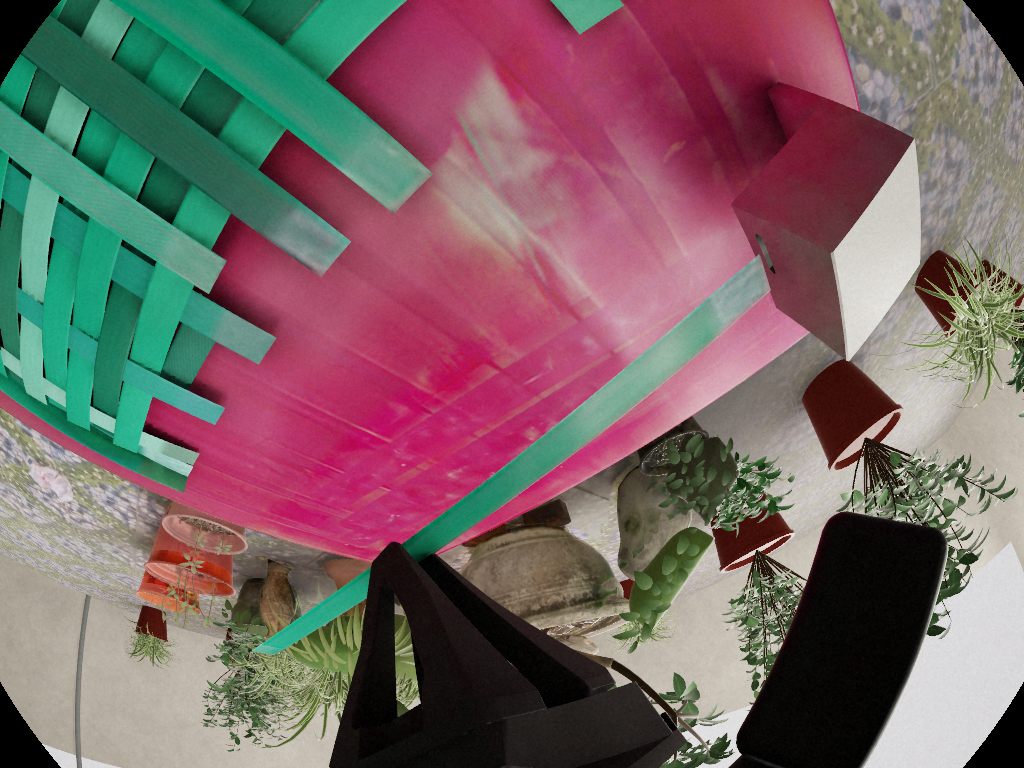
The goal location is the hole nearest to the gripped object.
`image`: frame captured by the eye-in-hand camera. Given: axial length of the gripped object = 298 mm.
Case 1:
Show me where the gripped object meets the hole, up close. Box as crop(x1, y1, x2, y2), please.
crop(600, 200, 850, 450)
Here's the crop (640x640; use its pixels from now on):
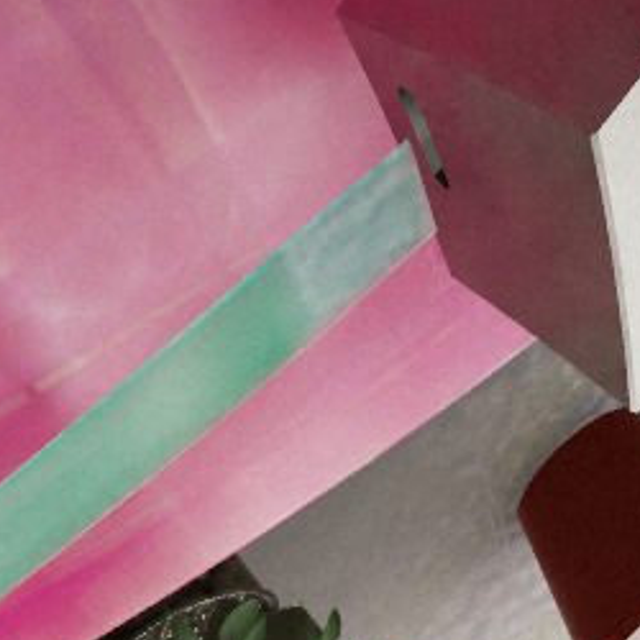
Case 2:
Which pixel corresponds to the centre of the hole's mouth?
[426, 141]
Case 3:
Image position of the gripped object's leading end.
[423, 187]
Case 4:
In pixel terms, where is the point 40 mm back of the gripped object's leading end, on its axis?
[157, 426]
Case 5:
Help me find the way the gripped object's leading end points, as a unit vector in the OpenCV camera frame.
[0.72, -0.64, -0.26]
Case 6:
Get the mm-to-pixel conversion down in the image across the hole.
8.9
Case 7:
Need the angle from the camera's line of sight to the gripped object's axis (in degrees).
68.3°
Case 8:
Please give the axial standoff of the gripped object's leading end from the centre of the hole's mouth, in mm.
6.2 mm
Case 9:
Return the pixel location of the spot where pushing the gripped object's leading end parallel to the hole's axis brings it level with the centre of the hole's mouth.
[456, 149]
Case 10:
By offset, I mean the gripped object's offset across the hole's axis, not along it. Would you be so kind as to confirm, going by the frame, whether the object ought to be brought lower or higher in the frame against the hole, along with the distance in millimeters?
Higher, 3.1 mm
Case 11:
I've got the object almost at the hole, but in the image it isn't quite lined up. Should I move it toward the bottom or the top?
top
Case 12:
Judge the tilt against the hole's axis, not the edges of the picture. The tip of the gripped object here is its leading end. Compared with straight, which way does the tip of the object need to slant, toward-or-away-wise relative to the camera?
Toward the camera
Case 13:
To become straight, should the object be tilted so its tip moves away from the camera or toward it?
It should be tilted so its tip moves toward the camera.
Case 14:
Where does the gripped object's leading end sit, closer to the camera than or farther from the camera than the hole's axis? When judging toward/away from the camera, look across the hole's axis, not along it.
closer
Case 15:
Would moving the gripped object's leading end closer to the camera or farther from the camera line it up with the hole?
farther
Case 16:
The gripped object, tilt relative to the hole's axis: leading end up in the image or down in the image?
down
